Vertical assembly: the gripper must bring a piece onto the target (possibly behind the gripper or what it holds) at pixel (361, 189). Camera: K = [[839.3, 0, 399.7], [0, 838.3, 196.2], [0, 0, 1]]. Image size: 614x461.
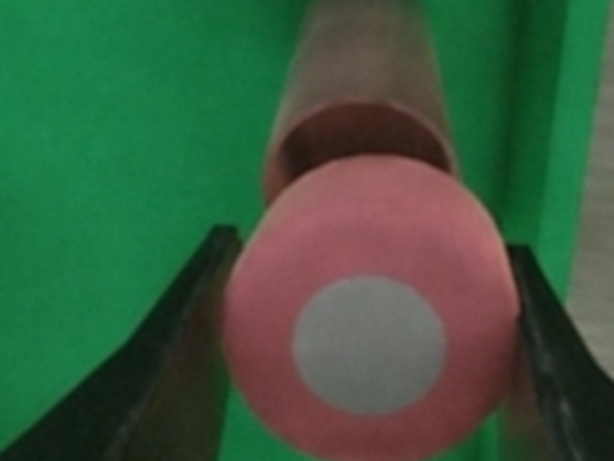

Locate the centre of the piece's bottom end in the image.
(377, 281)
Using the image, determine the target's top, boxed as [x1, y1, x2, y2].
[260, 95, 460, 273]
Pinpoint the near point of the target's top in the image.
(362, 94)
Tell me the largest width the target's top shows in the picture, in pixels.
201 px
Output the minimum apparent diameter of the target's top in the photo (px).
178 px
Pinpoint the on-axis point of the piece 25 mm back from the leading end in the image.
(369, 347)
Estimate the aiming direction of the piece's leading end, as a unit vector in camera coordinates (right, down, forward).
[0.02, -0.28, 0.96]
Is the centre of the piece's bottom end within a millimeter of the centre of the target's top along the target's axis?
No
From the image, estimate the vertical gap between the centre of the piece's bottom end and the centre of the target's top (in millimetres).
35 mm
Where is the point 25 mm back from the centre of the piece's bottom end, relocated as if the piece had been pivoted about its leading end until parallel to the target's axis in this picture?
(378, 376)
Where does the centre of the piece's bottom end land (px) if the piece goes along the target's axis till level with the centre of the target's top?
(377, 189)
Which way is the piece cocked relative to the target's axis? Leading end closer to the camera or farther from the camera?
Farther
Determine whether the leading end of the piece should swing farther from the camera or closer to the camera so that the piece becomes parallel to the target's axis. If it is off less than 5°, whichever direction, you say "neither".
Closer
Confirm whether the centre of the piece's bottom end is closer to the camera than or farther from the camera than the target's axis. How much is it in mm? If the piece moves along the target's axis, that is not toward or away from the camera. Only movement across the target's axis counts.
0 mm
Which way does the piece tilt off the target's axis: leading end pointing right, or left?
Right
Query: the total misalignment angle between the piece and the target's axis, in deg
11.6°
